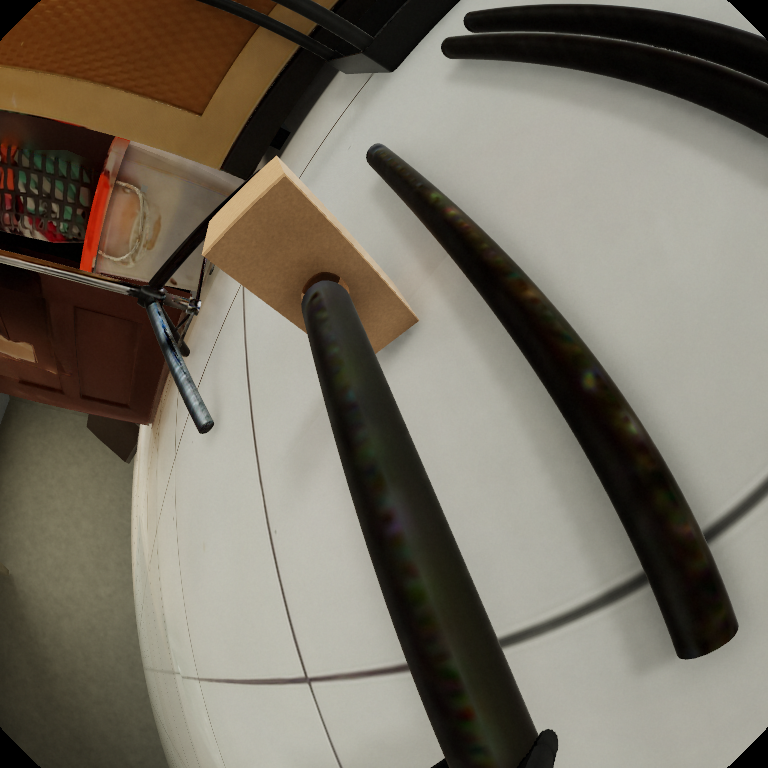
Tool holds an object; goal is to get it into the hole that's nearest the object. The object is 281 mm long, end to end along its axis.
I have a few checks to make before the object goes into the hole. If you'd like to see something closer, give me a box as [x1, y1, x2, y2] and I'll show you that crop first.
[240, 190, 490, 440]
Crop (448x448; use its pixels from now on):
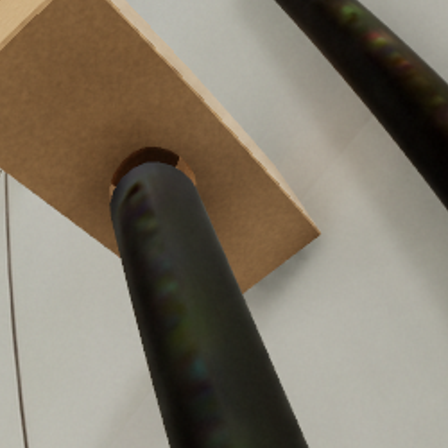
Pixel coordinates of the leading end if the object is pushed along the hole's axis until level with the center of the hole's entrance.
[143, 178]
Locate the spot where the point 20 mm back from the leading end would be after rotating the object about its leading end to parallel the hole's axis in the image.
[176, 264]
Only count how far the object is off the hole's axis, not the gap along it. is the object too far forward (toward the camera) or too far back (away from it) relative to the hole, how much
too far forward, 2.8 mm
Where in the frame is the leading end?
[152, 201]
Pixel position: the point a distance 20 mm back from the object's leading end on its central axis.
[173, 265]
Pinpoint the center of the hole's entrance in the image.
[151, 186]
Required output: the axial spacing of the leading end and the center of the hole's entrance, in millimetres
9.2
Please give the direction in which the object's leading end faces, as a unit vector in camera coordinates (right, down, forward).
[-0.30, -0.72, 0.63]
